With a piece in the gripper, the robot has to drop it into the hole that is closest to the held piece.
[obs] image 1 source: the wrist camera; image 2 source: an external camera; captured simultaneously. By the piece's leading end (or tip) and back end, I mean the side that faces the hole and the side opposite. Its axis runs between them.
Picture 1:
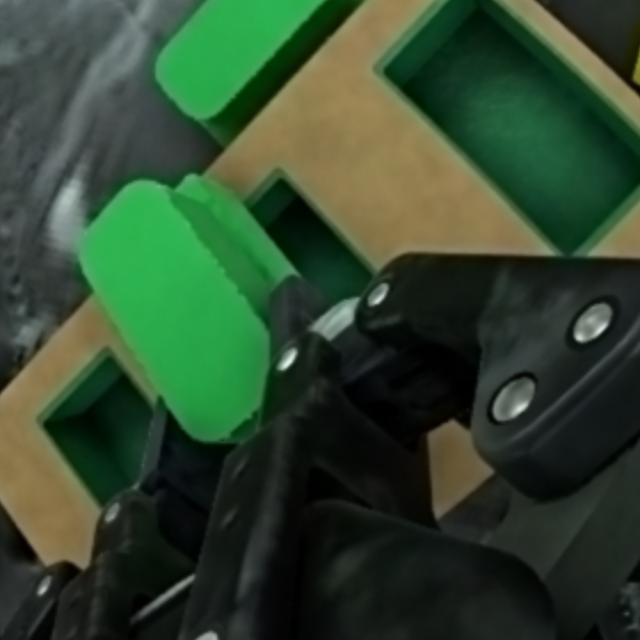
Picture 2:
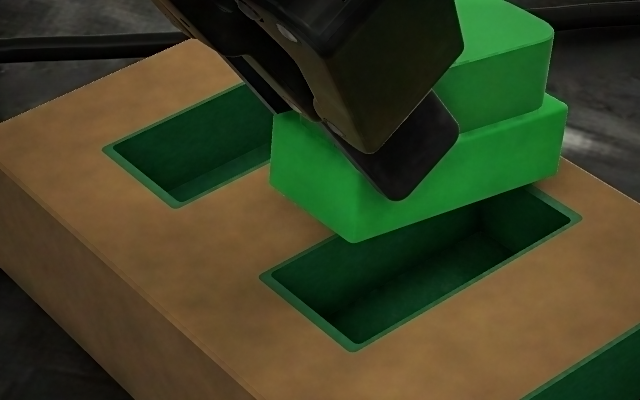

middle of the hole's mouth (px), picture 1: (320, 313)
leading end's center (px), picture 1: (256, 321)
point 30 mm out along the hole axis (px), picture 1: (278, 318)
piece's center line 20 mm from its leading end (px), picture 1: (212, 313)
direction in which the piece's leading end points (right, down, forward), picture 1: [0.55, 0.19, 0.81]
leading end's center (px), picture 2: (415, 178)
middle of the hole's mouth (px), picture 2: (422, 247)
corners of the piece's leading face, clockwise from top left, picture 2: (266, 182), (470, 120), (559, 173), (351, 245)
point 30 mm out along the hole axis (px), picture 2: (417, 139)
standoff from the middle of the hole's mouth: 10.2 mm
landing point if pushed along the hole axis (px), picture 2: (417, 213)
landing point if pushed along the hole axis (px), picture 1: (271, 319)

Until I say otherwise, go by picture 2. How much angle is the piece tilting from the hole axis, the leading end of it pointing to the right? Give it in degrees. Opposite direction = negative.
-8

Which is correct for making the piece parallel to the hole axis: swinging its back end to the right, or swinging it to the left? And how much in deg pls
left, 8°

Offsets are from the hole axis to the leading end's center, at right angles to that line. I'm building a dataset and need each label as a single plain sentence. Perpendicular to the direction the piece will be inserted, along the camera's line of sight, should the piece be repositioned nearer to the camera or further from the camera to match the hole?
It should be repositioned nearer to the camera.

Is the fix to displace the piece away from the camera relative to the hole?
No

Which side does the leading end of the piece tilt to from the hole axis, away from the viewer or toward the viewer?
toward

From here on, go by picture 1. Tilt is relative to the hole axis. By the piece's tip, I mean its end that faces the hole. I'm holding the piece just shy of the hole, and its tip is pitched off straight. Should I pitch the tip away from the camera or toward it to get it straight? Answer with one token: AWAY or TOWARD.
AWAY

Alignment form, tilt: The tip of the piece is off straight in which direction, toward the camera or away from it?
The tip is off straight by 7° toward the camera.
